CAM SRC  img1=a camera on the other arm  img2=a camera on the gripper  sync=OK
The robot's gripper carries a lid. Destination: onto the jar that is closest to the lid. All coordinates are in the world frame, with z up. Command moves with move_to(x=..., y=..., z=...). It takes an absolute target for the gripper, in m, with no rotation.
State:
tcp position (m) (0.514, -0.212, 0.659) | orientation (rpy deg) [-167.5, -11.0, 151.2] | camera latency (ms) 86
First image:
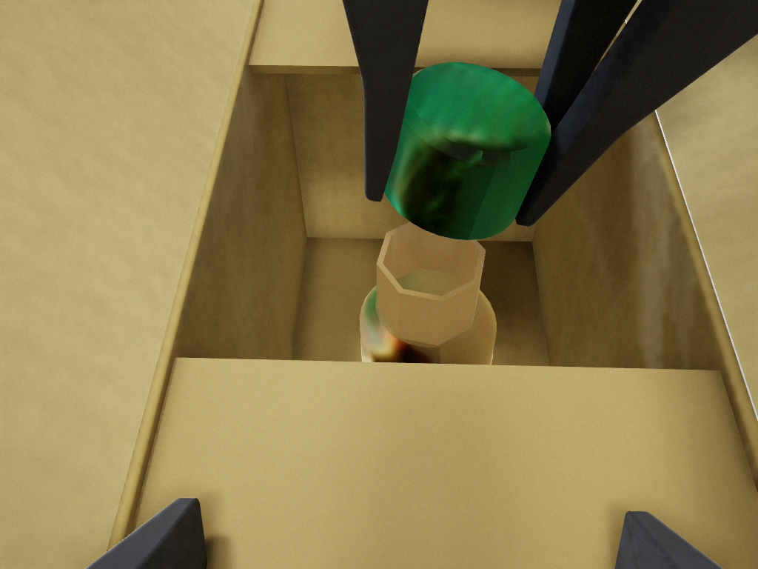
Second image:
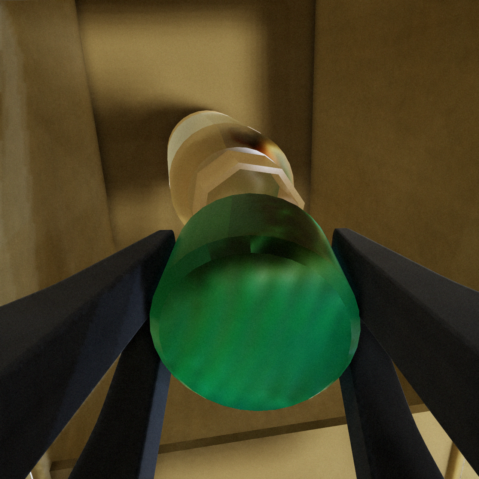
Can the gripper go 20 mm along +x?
move_to(x=0.534, y=-0.212, z=0.659)
